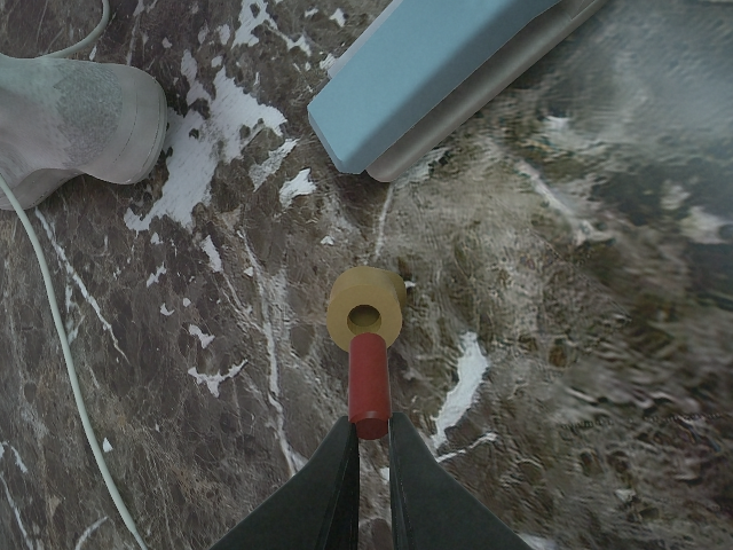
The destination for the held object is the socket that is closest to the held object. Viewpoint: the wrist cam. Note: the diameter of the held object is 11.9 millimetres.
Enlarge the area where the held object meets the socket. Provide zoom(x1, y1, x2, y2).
zoom(270, 240, 490, 460)
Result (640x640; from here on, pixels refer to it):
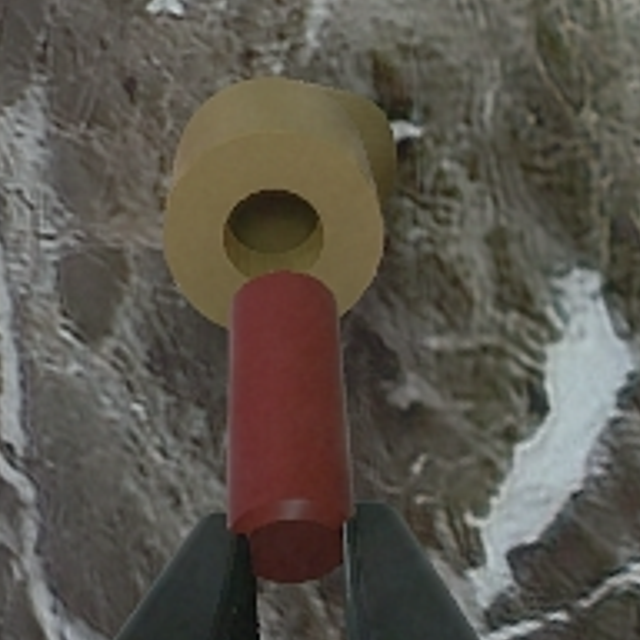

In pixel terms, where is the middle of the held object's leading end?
[283, 303]

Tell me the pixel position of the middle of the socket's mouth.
[273, 237]

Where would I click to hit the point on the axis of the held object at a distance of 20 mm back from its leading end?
[288, 447]

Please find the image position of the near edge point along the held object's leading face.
[281, 263]

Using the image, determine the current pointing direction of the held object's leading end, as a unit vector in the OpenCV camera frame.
[-0.02, -0.58, 0.81]

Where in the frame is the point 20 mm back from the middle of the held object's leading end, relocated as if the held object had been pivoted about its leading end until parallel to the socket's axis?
[288, 387]

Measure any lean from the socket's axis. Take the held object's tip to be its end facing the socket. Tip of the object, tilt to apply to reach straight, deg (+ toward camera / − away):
-21°

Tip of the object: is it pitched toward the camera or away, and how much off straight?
Toward, 21°
